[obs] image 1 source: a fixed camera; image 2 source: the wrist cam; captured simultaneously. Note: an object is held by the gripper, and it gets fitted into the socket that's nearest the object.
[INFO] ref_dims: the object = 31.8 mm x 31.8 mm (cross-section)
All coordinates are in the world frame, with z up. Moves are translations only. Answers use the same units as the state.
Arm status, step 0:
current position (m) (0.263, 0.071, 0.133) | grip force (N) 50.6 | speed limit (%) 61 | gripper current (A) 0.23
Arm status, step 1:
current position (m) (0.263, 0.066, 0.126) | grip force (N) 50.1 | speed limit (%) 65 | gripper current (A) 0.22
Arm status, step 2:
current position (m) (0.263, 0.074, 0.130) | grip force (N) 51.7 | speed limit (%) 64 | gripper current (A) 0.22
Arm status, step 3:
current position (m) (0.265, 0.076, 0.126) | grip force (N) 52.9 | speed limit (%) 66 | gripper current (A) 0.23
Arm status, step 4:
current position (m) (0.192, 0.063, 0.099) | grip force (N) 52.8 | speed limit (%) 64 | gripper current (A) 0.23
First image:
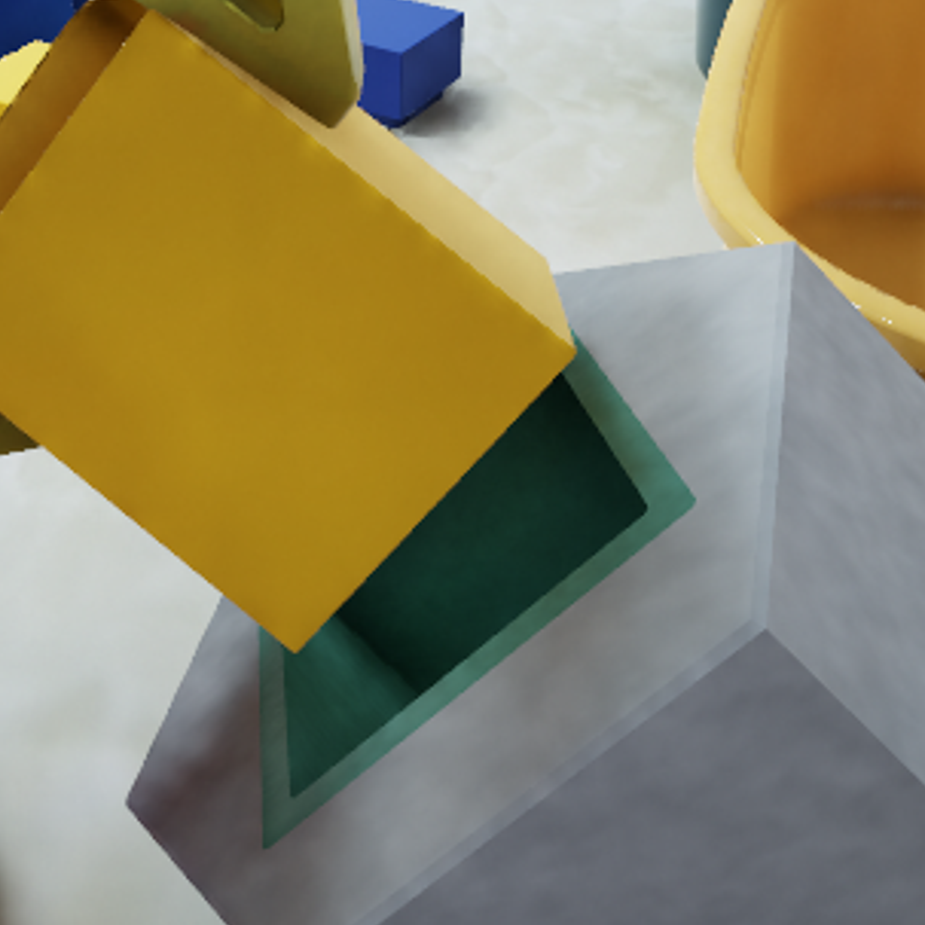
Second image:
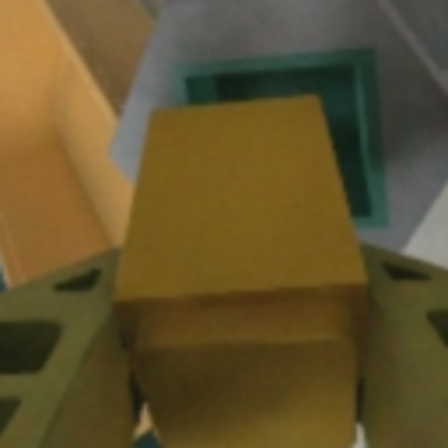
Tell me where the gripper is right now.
(0.192, 0.063, 0.099)
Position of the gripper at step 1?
(0.263, 0.066, 0.126)
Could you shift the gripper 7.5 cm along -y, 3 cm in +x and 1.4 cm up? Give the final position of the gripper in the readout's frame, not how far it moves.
(0.222, -0.012, 0.113)
